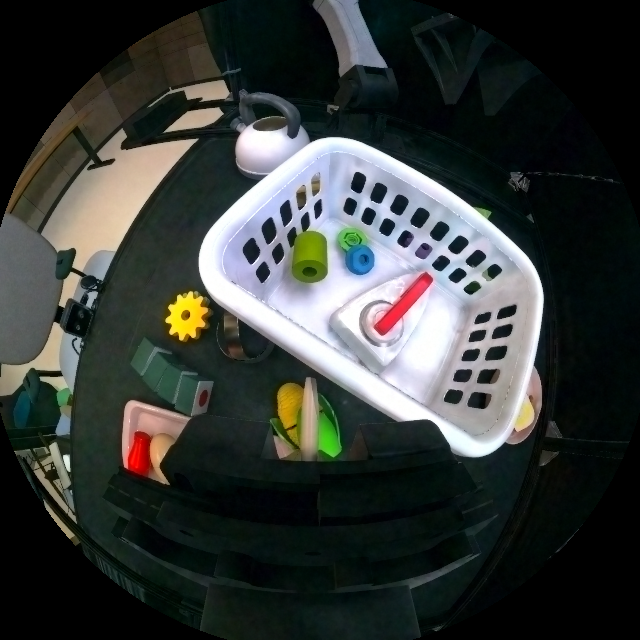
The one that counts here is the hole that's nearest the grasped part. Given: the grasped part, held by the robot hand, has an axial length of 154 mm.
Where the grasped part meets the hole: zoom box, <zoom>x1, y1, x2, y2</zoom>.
<zoom>210, 170, 490, 450</zoom>
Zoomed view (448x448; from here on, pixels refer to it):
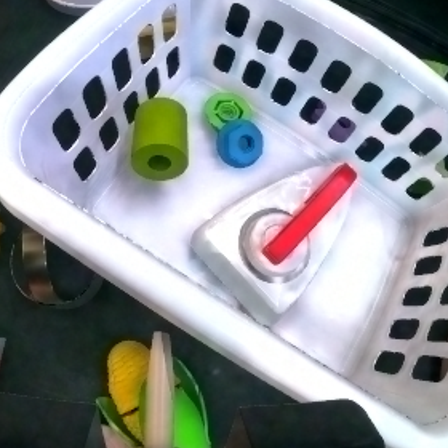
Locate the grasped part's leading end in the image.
(161, 332)
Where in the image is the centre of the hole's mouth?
(159, 163)
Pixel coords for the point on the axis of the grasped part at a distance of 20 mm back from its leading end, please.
(160, 378)
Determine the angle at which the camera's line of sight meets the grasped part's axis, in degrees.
86
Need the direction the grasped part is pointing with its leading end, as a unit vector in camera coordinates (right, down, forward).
[0.02, -0.95, 0.31]
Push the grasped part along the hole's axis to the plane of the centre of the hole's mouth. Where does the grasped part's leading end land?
(165, 160)
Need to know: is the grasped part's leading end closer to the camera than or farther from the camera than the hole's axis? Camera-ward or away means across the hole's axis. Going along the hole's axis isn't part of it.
Closer
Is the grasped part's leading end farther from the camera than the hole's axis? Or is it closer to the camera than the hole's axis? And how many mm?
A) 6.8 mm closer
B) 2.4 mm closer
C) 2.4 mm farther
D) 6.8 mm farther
B
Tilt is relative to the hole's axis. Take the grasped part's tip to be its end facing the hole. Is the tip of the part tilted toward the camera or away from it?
toward
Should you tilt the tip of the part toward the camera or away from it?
away
